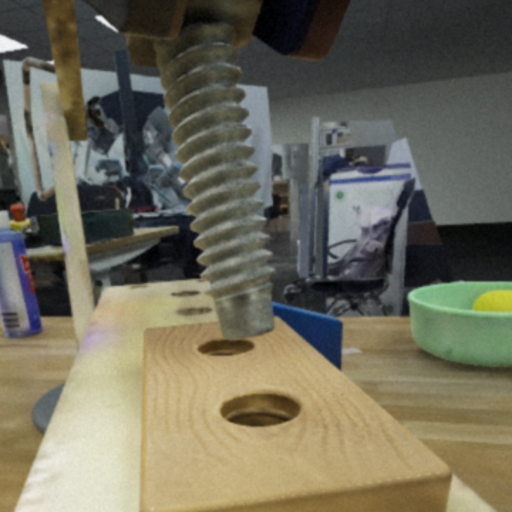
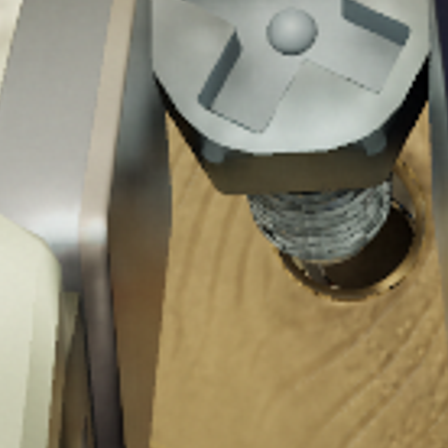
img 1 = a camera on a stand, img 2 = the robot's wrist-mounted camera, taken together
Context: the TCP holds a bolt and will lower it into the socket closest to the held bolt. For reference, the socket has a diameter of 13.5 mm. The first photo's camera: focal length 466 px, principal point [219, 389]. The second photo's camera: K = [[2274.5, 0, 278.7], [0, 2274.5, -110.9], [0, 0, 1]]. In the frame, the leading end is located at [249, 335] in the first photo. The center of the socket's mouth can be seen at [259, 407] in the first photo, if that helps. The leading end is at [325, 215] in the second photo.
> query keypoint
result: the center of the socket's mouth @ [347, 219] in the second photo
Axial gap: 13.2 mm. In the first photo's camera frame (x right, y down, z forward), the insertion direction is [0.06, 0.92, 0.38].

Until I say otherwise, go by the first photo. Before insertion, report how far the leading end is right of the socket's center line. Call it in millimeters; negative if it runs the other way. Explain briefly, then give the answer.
Leading end at [249, 335], socket at [259, 407]
Gap along the axis ≈ 13.2 mm
Pushed straight in, it lands at [252, 411]
Its miss has a component of 7.5 px left
Scale that way ≈ 5.93 px/mm
Offset = 7.5 / 5.93 = 1.3 mm
Answer: -1.3
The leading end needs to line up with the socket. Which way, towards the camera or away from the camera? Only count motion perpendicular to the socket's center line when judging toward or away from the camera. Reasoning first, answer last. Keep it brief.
Leading end at [249, 335], socket at [259, 407]
Gap along the axis ≈ 13.2 mm
Pushed straight in, it lands at [252, 411]
Its miss has a component of 3.1 px towards the camera
Scale that way ≈ 2.51 px/mm
Offset = 3.1 / 2.51 = 1.2 mm
Answer: Away
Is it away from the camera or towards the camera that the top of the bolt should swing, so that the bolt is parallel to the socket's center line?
Towards
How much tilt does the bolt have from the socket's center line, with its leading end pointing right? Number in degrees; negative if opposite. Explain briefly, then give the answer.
Leading end at [249, 335]
30 mm back along its center line: [210, 128]
If it were straight, that would be at [240, 116]
The difference has a component of 31.4 px left
At about 7.28 px/mm, that's 31.4 / 7.28 = 4.3 mm
Its top leans asin(4.3 / 30) = 8° that way, so its leading end points right
Answer: 8
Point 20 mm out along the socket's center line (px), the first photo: [255, 289]
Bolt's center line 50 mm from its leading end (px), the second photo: [288, 13]
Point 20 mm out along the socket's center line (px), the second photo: [346, 208]
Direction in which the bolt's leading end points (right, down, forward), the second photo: [0.06, 0.38, 0.92]
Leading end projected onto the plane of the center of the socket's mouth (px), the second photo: [327, 222]
